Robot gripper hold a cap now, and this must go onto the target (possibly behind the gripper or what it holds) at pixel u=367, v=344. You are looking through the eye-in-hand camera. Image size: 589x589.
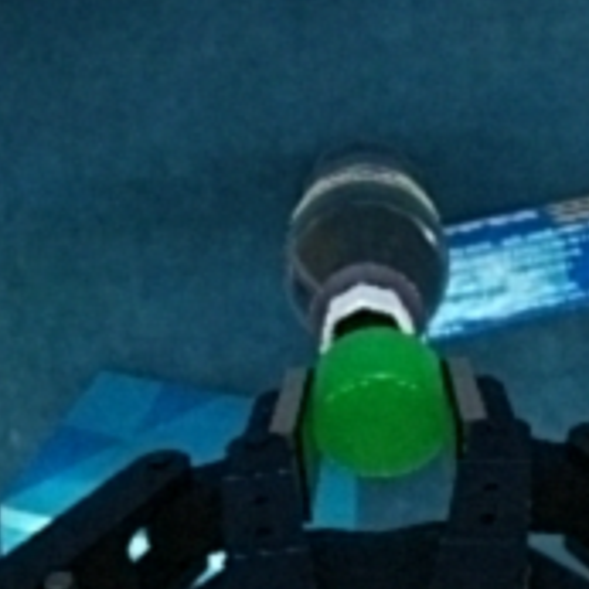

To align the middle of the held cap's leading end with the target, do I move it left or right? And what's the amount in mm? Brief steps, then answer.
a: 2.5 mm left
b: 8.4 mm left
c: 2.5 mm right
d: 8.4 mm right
Leading end at (378, 379), target at (367, 344)
Gap along the axis ≈ 24.1 mm
Pushed straight on, it lands at (376, 344)
Its miss has a component of 9.1 px right
Scale that way ≈ 3.71 px/mm
Offset = 9.1 / 3.71 = 2.5 mm
Final answer: a

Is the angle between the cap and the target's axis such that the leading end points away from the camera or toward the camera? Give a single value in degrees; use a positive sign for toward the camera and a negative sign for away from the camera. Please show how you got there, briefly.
If it were straight, the cap would be seen about 23° from end-on
It's seen about 38° from end-on
Its tail end leans 38 - 23 = 15° away from the camera, so its leading end points toward the camera
Final answer: 15
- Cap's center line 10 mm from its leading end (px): (379, 405)
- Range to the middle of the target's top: 22.1 cm
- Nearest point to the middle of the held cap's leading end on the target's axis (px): (368, 379)
